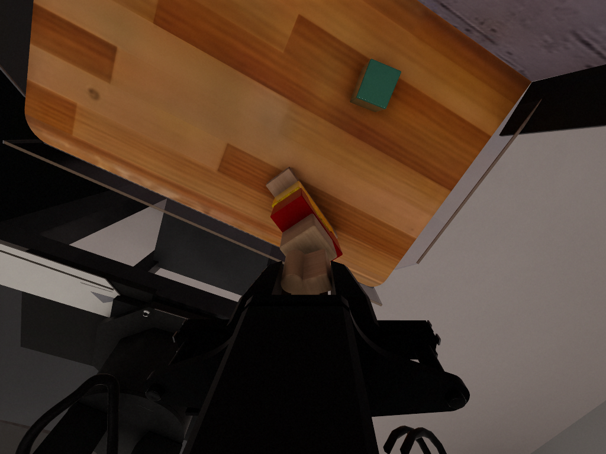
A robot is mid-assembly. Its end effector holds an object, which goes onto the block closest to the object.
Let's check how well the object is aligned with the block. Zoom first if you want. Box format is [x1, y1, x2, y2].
[240, 190, 360, 310]
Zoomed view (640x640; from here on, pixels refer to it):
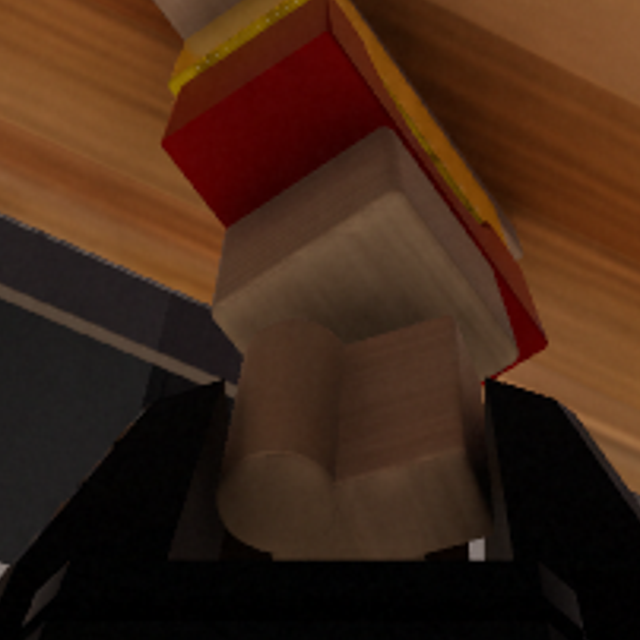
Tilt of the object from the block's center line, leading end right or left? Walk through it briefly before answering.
Leading end at [359, 415]
20 mm back along its center line: [355, 526]
If it were straight, that would be at [365, 516]
The difference has a component of 10.7 px left
At about 9.79 px/mm, that's 10.7 / 9.79 = 1.1 mm
Its rear end leans asin(1.1 / 20) = 3° that way, so its leading end points right
Answer: Right
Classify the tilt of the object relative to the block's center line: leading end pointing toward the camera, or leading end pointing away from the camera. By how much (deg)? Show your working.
If it were straight, the object would be seen about 31° from end-on
It's seen about 34° from end-on
Its rear end leans 34 - 31 = 3° away from the camera, so its leading end points toward the camera
Answer: Toward, 3°
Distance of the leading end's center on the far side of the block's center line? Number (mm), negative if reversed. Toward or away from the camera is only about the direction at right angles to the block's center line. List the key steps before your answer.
Leading end at [359, 415], block at [366, 339]
Gap along the axis ≈ 14.7 mm
Pushed straight on, it lands at [356, 355]
Its miss has a component of 16.1 px away from the camera
Scale that way ≈ 6.98 px/mm
Offset = 16.1 / 6.98 = 2.3 mm
Answer: 2.3
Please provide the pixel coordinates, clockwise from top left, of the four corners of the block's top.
[205, 315], [398, 190], [524, 362], [336, 474]
